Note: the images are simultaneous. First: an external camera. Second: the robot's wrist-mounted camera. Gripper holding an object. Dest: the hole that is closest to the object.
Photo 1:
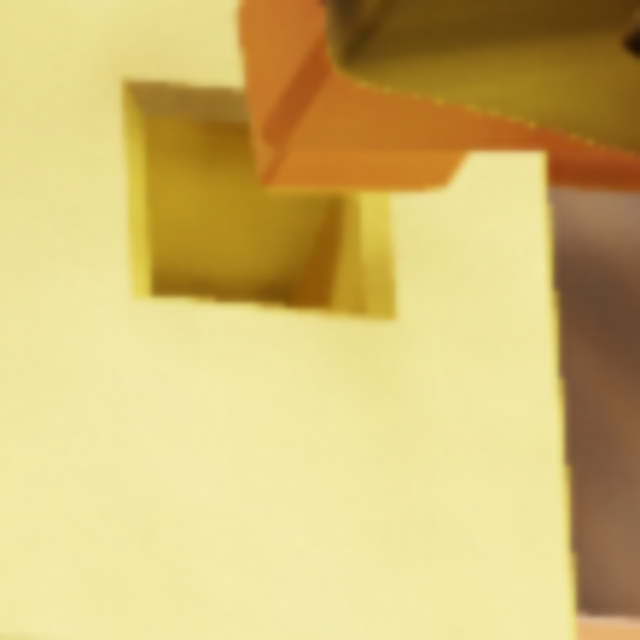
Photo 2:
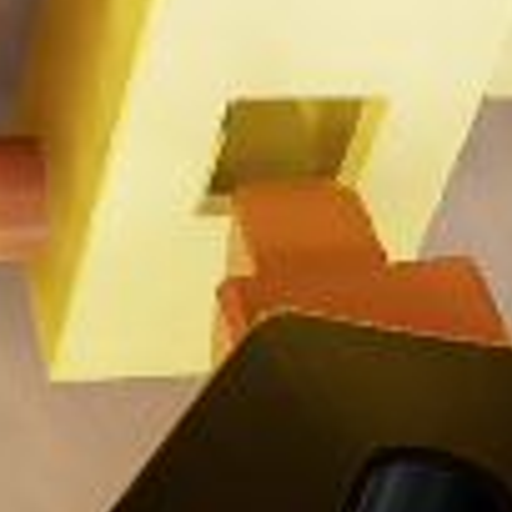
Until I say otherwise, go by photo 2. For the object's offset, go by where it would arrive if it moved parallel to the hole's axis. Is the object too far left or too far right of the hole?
left
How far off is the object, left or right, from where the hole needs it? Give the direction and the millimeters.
1.9 mm left
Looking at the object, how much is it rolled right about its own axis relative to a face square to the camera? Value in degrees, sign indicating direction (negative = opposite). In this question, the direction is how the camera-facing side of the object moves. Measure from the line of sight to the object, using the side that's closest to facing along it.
20
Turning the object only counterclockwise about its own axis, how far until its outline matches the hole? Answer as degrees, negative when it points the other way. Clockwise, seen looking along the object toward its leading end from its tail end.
-7
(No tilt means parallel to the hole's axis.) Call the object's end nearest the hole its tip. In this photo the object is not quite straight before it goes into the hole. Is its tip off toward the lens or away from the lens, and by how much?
Away from the lens, 9°
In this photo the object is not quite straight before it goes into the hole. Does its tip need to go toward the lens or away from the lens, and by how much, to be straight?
Toward the lens, 9°
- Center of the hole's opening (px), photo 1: x=258, y=200
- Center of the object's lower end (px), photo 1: x=321, y=130
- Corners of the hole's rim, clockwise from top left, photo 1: x=136, y=91, x=370, y=112, x=382, y=310, x=145, y=290
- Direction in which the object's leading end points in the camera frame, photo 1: [-0.31, 0.43, 0.85]
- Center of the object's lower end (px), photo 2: x=278, y=213
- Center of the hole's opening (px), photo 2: x=289, y=157
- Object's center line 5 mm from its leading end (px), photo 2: x=298, y=266
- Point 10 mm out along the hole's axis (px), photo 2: x=333, y=276
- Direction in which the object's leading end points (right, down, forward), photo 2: [-0.21, -0.56, 0.80]
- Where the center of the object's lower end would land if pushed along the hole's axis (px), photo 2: x=262, y=166
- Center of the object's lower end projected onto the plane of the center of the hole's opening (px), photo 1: x=299, y=188
